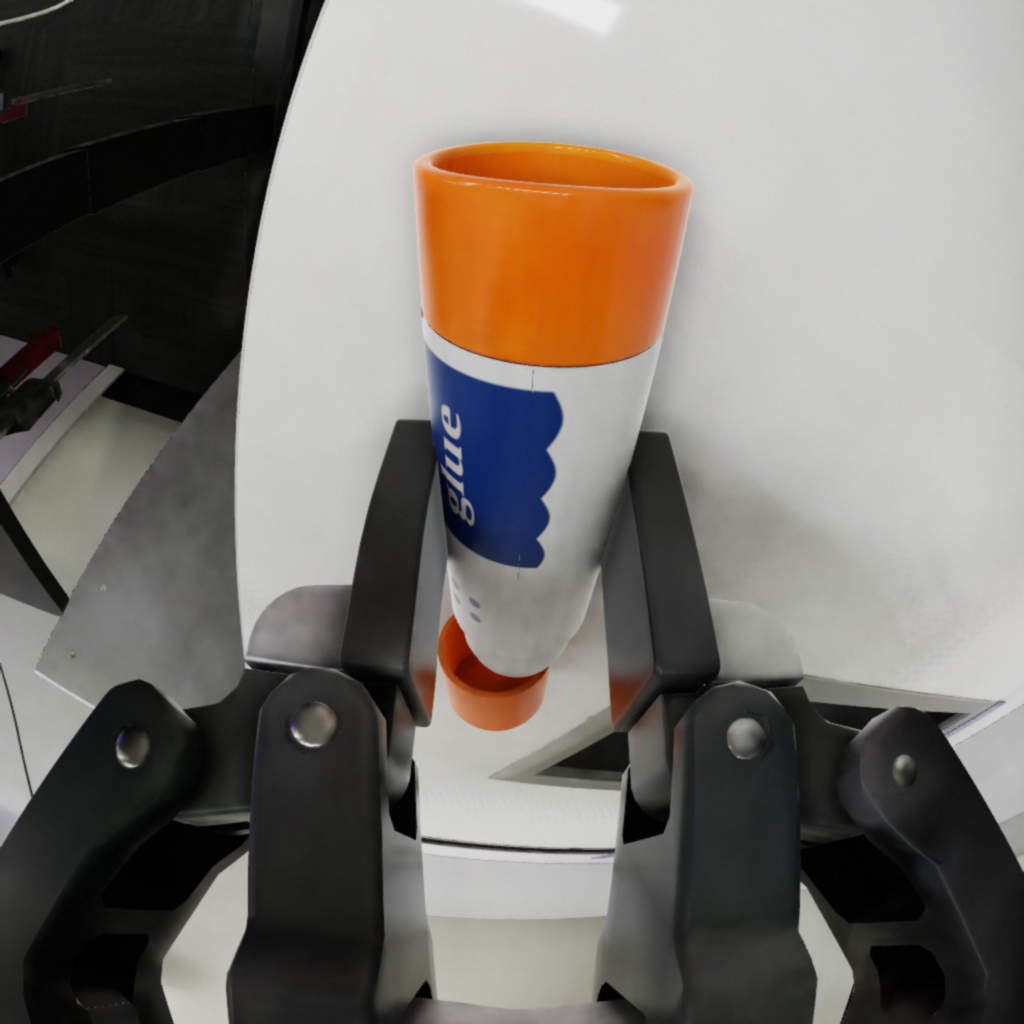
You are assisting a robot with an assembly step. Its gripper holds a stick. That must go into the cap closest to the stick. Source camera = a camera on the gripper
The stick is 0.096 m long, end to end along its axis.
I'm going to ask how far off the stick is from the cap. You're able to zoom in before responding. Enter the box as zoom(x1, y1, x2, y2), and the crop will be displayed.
zoom(230, 280, 730, 780)
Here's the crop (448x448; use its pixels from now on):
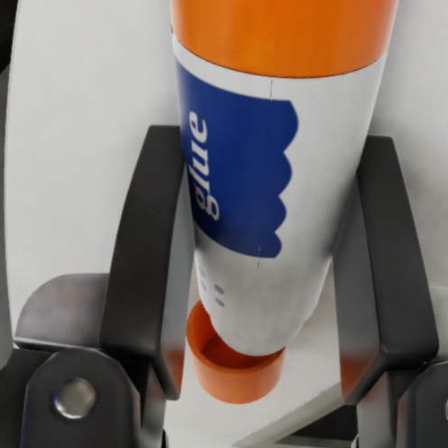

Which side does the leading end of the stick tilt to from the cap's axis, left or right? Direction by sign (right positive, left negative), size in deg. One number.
-1

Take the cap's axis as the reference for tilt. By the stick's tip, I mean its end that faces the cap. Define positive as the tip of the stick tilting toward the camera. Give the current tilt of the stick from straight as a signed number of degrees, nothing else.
-4

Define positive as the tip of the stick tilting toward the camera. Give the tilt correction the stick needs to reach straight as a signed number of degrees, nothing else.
4

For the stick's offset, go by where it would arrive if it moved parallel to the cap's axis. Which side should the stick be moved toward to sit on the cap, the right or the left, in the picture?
left
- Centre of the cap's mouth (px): (237,327)
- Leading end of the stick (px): (256,317)
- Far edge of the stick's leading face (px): (256,282)
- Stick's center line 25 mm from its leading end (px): (261,264)
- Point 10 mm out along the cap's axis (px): (237,307)
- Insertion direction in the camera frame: [-0.02, 0.70, 0.72]
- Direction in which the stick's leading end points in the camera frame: [-0.03, 0.65, 0.76]
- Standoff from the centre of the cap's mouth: 4.6 mm
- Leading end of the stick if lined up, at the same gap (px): (237,318)
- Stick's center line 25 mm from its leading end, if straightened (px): (259,257)
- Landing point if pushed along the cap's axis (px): (256,326)
